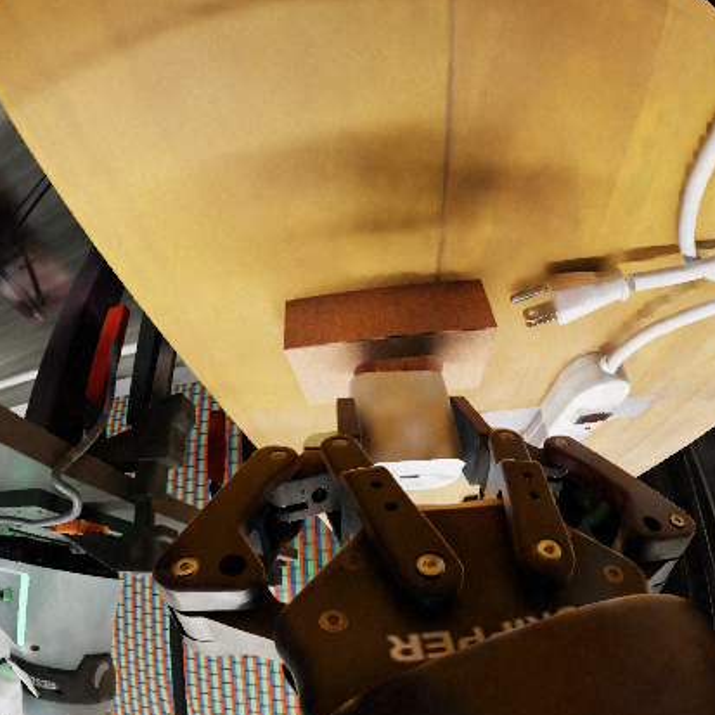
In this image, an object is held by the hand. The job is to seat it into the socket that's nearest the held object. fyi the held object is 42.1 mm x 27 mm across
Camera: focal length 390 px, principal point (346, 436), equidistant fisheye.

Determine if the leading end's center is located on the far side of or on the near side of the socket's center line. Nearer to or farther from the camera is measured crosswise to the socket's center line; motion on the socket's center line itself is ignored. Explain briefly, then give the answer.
Leading end at (391, 363), socket at (398, 374)
Gap along the axis ≈ 0.2 mm
Pushed straight in, it lands at (390, 363)
Its miss has a component of 12.5 px to the near side
Scale that way ≈ 1.12 px/mm
Offset = 12.5 / 1.12 = 11.2 mm
Answer: near side
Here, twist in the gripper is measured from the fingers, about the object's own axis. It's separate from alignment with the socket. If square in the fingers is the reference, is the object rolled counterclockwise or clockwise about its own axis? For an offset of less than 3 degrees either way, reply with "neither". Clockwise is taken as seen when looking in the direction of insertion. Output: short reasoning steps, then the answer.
Across its leading end, its midline runs from (375, 363) to (405, 363)
Square in the fingers, that would run from (375, 363) to (405, 363)
So it's rolled about 0°
Answer: neither
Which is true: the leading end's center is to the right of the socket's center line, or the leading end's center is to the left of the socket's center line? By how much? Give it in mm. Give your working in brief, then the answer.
Leading end at (391, 363), socket at (398, 374)
Gap along the axis ≈ 0.2 mm
Pushed straight in, it lands at (390, 363)
Its miss has a component of 6.1 px left
Scale that way ≈ 2.09 px/mm
Offset = 6.1 / 2.09 = 2.9 mm
Answer: 2.9 mm left
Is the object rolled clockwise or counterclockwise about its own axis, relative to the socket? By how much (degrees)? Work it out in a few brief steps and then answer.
Across its leading end, its midline runs from (375, 363) to (405, 363)
Matched to the socket, that would run from (375, 365) to (406, 361)
So it's rolled about 9° clockwise
Answer: 9 degrees clockwise
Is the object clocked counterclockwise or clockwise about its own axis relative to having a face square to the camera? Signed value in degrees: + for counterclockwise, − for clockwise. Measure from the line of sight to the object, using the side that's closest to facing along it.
-13
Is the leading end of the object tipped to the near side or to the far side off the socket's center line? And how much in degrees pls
7 degrees to the far side
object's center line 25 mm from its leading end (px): (398, 407)
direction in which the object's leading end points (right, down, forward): [-0.07, -0.86, 0.51]
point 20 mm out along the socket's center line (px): (404, 410)
